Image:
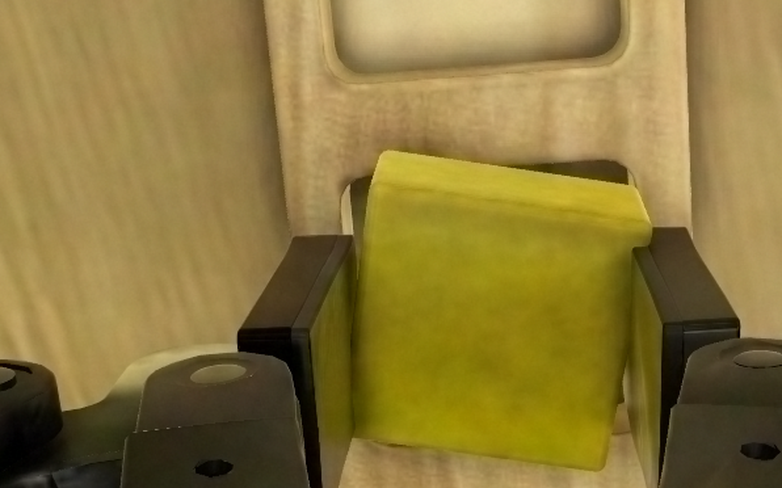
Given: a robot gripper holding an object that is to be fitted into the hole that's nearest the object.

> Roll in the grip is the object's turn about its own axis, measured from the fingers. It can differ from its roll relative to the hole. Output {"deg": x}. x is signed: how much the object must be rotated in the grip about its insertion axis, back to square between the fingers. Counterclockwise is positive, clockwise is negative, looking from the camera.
{"deg": 10.0}

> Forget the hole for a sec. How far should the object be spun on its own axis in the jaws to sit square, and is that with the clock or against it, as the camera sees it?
10.0 degrees against the clock

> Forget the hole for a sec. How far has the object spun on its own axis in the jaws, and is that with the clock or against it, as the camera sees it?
10.0 degrees with the clock

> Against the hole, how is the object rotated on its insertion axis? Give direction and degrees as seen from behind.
Clockwise 12.3°

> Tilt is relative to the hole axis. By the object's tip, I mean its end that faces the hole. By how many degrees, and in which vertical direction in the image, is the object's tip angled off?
3.6° up

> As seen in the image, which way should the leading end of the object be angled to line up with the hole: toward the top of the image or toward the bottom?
bottom

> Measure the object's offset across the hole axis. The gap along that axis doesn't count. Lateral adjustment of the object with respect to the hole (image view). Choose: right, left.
Right

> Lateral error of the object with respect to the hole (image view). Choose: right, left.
Left

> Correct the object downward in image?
Yes

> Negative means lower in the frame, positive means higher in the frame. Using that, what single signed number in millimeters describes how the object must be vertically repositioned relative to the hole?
-7.2 mm

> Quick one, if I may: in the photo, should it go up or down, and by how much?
Down, 7.2 mm
